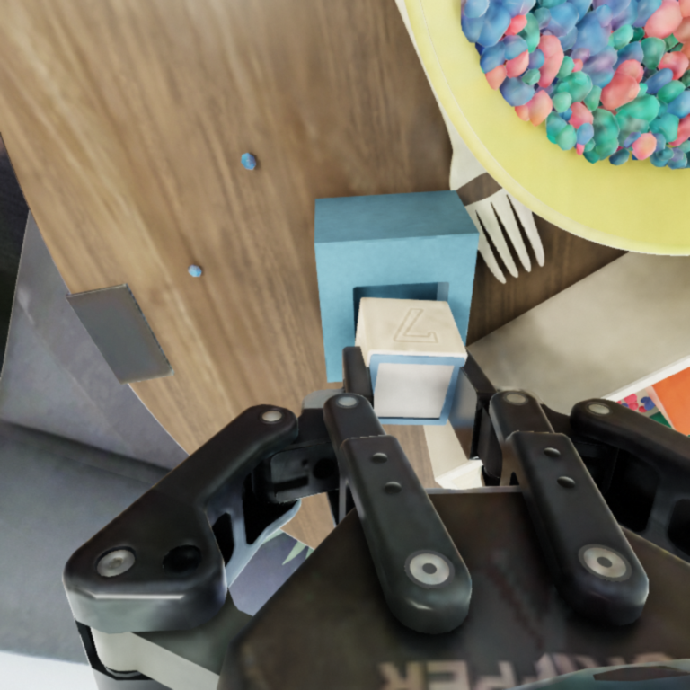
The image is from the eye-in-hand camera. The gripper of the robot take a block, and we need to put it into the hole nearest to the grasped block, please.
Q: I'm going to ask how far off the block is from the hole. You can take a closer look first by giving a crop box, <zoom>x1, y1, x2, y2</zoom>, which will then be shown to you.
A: <zoom>280, 230, 490, 440</zoom>
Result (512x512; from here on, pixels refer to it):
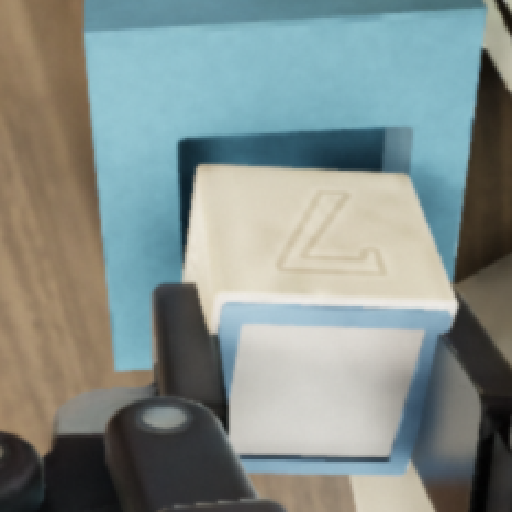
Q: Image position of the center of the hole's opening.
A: (293,228)
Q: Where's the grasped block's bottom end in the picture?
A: (287,253)
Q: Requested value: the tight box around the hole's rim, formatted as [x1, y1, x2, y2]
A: [176, 123, 414, 321]
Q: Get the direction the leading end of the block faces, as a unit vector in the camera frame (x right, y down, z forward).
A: [-0.06, -0.62, 0.78]
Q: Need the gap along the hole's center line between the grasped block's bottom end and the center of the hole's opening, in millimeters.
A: 7
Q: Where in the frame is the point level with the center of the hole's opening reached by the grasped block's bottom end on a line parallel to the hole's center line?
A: (282,226)
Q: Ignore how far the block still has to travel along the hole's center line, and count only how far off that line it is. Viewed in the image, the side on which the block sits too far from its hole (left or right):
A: Left
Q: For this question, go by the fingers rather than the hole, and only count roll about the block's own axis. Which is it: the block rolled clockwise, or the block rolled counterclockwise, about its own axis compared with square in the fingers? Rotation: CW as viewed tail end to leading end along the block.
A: Clockwise
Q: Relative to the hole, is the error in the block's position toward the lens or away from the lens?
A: Toward the lens
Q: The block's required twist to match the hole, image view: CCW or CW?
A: CCW
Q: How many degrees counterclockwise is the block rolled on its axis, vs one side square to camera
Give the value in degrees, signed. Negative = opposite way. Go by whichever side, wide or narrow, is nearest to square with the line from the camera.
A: -19
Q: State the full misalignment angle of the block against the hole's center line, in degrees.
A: 1
